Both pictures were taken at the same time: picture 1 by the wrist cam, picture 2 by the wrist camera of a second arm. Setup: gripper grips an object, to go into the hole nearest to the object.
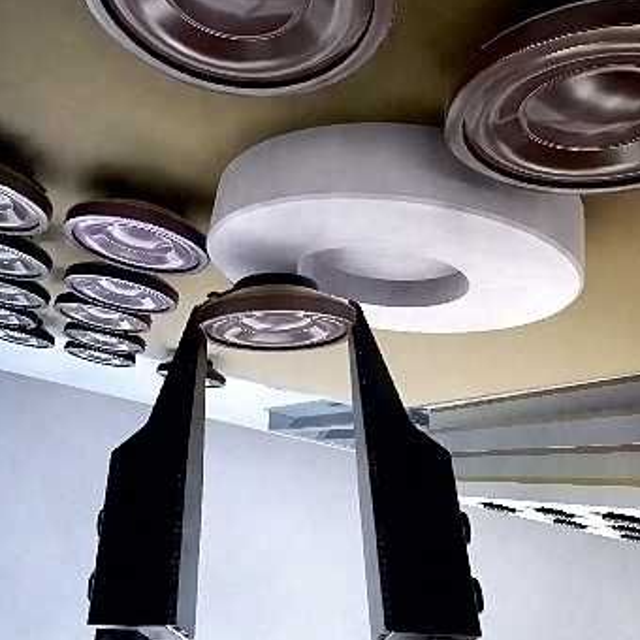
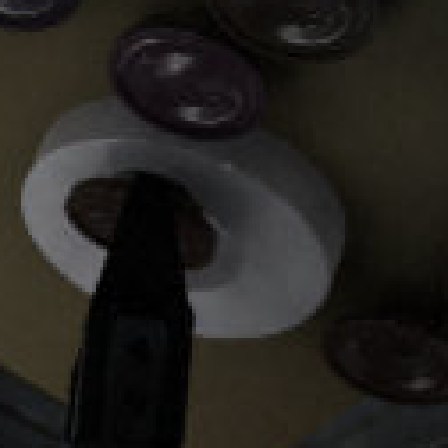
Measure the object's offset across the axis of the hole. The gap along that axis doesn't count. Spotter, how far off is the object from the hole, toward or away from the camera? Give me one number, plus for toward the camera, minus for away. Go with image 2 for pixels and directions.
+20.3 mm
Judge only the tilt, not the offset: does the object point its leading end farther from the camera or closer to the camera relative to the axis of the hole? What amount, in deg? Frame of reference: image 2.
10° closer
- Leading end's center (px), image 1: (275, 285)
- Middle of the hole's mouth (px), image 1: (380, 280)
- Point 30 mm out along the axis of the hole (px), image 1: (362, 435)
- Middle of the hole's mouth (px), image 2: (170, 244)
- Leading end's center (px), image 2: (155, 190)
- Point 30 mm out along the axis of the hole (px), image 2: (126, 353)
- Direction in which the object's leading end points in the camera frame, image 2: [0.41, -0.87, 0.28]
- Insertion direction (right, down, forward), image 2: [0.42, -0.79, 0.44]
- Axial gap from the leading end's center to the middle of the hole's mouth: 2.0 mm
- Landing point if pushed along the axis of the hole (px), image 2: (158, 183)
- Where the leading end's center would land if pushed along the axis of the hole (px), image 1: (277, 276)
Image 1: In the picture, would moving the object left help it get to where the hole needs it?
No
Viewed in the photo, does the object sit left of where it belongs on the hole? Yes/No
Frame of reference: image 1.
Yes
